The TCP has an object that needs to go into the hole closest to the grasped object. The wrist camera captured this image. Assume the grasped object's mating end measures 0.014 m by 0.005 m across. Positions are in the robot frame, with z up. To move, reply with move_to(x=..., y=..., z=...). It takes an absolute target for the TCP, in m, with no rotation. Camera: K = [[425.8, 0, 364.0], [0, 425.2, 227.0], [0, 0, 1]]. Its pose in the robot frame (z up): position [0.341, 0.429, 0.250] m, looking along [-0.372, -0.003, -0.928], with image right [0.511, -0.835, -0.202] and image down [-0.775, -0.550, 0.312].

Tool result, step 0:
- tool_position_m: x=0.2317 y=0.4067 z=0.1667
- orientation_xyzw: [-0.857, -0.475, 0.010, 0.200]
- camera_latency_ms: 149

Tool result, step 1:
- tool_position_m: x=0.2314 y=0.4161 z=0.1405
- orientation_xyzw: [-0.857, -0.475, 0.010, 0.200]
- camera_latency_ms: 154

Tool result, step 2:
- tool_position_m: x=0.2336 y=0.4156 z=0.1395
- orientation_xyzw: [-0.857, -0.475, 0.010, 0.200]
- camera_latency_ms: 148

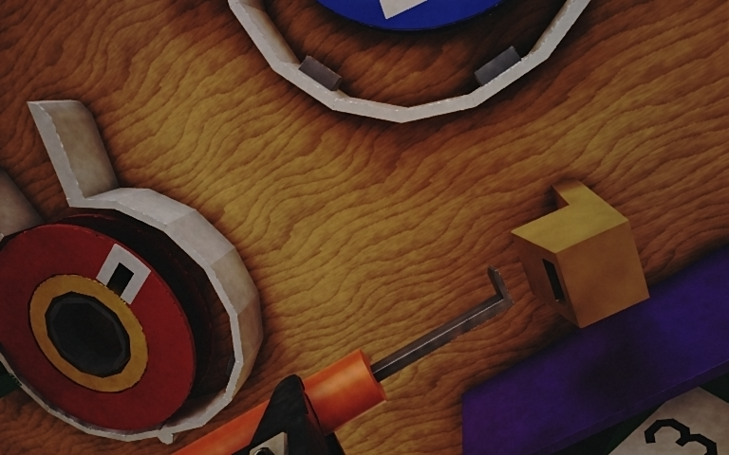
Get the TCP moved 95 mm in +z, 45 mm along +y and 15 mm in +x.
move_to(x=0.2486, y=0.4606, z=0.2345)

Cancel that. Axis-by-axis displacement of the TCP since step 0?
x=0.0019 y=0.0089 z=-0.0272

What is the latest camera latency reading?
148 ms
